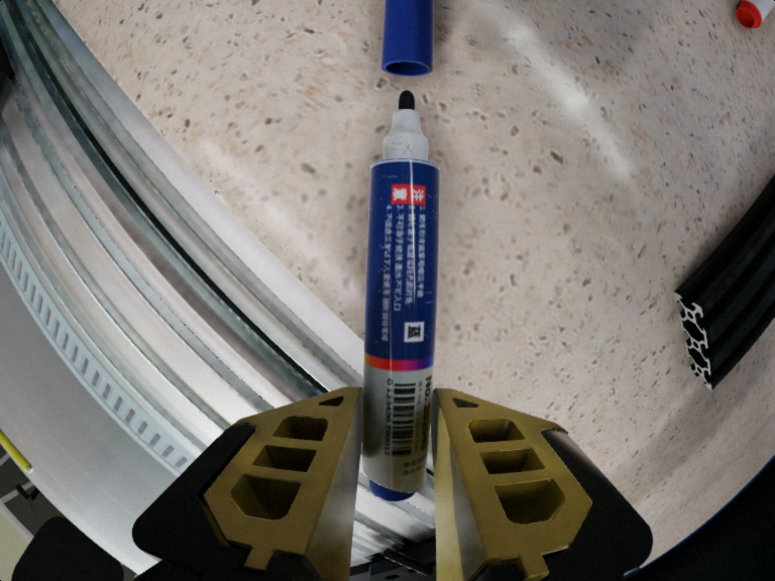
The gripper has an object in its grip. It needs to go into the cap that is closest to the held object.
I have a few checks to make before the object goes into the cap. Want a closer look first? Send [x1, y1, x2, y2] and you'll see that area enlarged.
[310, 0, 510, 200]
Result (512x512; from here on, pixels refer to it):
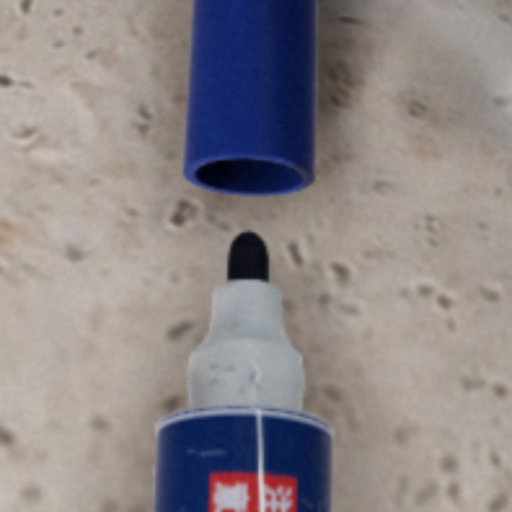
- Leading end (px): (248, 232)
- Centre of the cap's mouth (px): (248, 176)
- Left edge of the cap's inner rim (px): (195, 175)
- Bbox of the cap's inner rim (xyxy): [195, 159, 302, 192]
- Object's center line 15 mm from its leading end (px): (246, 352)
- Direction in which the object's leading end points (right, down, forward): [0.03, -1.00, -0.09]
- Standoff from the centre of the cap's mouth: 8.7 mm
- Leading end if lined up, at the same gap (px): (246, 243)
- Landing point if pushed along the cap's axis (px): (251, 162)
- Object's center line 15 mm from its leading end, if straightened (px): (243, 360)
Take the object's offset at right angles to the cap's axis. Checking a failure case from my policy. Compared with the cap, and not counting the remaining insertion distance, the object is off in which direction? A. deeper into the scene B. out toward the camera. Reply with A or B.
B
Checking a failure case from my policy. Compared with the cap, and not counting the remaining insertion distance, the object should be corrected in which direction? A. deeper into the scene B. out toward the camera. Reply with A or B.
A
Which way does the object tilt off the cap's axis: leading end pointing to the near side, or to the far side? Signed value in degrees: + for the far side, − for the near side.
14
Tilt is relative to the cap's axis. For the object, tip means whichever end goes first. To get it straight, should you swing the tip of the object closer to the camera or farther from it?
closer
